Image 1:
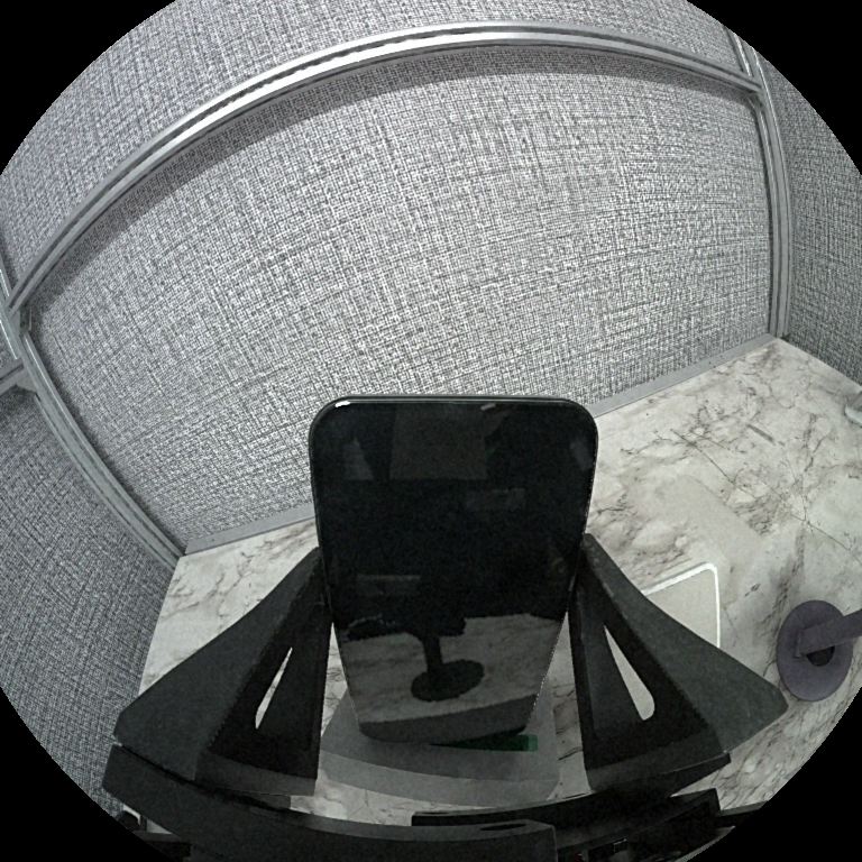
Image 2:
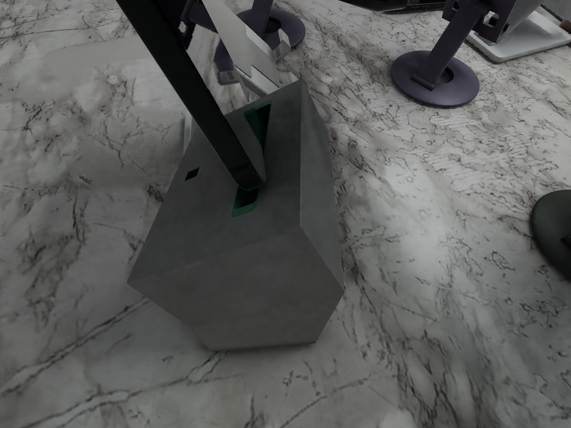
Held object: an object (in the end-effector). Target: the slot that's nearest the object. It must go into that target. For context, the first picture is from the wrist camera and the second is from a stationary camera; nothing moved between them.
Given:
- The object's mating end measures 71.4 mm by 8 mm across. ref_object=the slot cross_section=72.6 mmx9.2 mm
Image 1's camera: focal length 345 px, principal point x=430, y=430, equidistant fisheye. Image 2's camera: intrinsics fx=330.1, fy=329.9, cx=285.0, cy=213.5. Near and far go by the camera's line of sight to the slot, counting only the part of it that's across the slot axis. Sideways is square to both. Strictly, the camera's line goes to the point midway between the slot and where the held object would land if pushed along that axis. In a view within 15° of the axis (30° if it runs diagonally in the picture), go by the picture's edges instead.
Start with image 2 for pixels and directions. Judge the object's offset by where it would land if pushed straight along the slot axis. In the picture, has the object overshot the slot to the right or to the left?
It has overshot to the left.

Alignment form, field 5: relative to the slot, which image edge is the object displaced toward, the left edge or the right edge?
Left edge

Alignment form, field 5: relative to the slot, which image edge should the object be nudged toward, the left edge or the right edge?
Right edge

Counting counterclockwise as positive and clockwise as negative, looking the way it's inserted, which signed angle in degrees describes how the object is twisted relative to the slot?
10.1°

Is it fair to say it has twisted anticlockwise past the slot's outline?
Yes

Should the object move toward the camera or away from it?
away

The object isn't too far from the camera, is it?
No, it isn't.

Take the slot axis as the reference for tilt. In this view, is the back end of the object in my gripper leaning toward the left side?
No
